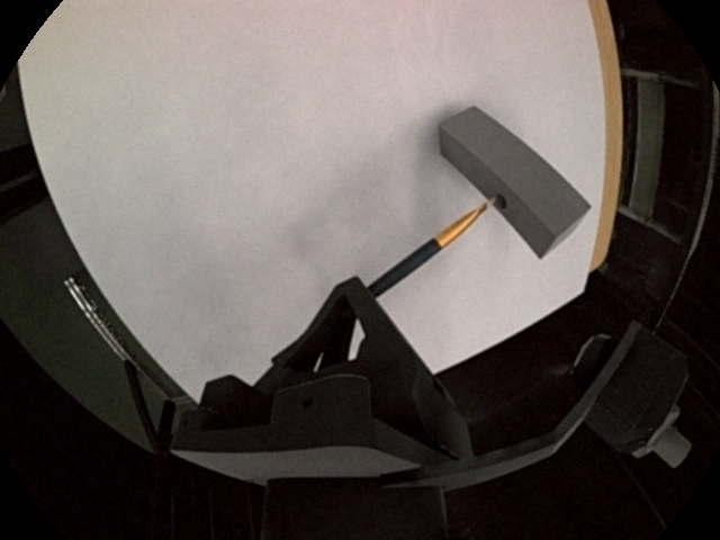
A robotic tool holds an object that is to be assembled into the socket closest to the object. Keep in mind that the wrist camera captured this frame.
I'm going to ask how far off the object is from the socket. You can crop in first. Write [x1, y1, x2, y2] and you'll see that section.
[420, 140, 540, 260]
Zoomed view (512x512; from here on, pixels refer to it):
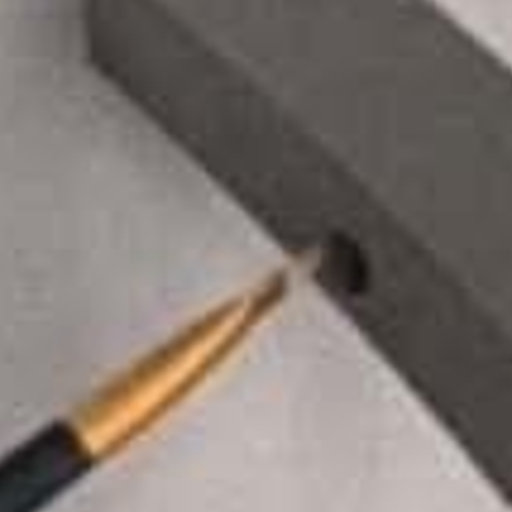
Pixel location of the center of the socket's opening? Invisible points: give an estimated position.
(347, 264)
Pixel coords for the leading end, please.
(324, 250)
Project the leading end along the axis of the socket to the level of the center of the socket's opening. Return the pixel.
(333, 244)
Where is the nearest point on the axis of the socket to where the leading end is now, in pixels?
(337, 270)
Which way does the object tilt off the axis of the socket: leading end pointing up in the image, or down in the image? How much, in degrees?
up, 4°
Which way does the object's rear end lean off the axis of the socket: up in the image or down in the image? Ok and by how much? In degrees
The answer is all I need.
down, 4°
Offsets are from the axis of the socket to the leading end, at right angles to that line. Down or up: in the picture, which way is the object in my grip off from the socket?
up
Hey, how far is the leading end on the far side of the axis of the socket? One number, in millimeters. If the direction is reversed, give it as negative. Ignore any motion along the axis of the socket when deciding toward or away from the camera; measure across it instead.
0
